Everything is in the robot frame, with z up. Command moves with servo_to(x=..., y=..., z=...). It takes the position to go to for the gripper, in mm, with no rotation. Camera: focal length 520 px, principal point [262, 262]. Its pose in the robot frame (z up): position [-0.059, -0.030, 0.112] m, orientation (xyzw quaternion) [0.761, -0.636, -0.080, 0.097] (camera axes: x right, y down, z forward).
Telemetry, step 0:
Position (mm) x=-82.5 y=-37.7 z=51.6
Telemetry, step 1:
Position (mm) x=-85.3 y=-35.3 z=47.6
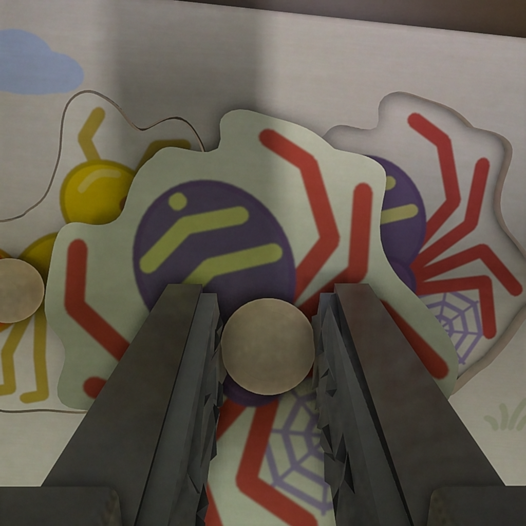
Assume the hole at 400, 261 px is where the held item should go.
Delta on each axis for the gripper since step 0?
x=-2.8 y=2.4 z=-4.0

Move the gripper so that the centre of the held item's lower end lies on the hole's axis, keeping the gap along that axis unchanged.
servo_to(x=-78.1, y=-64.1, z=47.6)
